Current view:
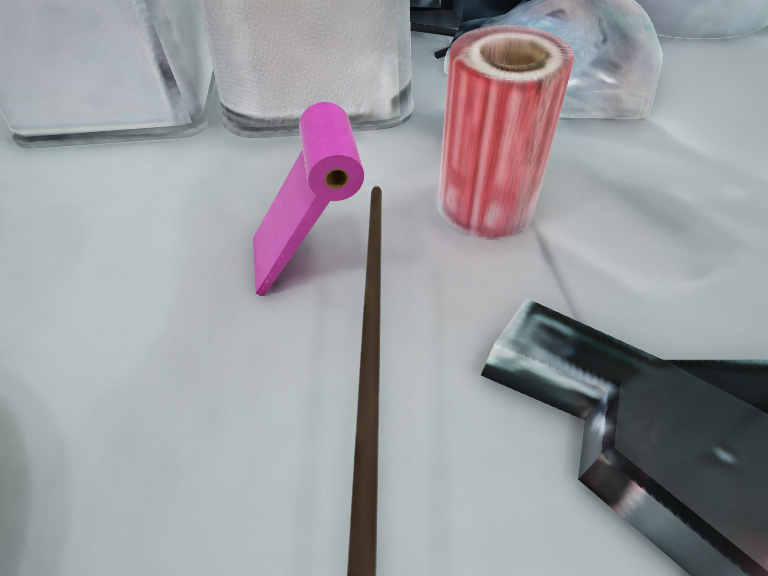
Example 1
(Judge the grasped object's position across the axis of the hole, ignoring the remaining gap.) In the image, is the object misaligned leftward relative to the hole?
No

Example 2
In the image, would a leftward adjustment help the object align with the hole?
Yes

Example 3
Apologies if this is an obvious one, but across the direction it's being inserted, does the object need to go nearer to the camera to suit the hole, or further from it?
nearer

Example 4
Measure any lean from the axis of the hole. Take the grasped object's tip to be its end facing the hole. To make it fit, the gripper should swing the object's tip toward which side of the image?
Left

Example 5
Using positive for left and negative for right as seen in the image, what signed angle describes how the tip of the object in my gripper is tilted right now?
-12.9°

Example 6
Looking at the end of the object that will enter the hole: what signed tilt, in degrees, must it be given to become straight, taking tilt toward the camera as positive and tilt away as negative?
-3.1°

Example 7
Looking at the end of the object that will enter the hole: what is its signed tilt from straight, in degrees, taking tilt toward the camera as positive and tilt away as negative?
3.1°
